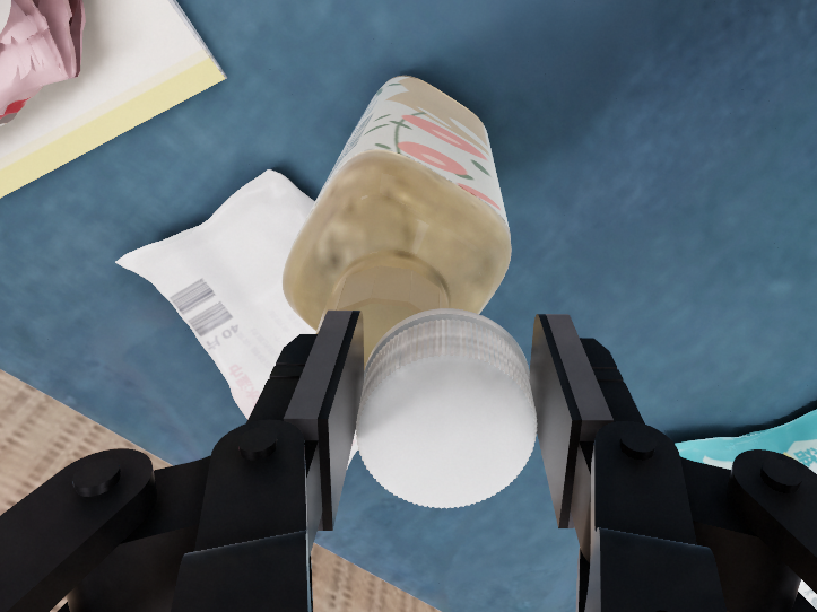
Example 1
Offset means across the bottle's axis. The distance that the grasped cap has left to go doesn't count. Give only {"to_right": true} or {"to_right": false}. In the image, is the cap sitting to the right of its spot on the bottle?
{"to_right": true}
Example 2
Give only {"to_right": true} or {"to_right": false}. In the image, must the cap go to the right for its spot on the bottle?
{"to_right": false}
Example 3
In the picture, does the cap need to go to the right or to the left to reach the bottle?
It needs to go to the left.
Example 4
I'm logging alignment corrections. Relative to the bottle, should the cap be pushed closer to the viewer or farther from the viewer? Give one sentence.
It should be pushed closer to the viewer.
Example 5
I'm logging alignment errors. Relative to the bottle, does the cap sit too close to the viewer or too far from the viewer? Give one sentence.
It sits too far from the viewer.
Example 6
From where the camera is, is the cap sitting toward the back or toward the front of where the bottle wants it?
back
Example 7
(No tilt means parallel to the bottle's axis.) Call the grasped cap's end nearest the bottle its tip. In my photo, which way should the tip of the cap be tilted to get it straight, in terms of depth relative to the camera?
Toward the camera
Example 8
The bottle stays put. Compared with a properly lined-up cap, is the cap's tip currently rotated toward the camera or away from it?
The tip is rotated 8° away from the camera.
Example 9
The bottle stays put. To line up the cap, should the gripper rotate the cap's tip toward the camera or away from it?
Rotate the tip 8° toward the camera.
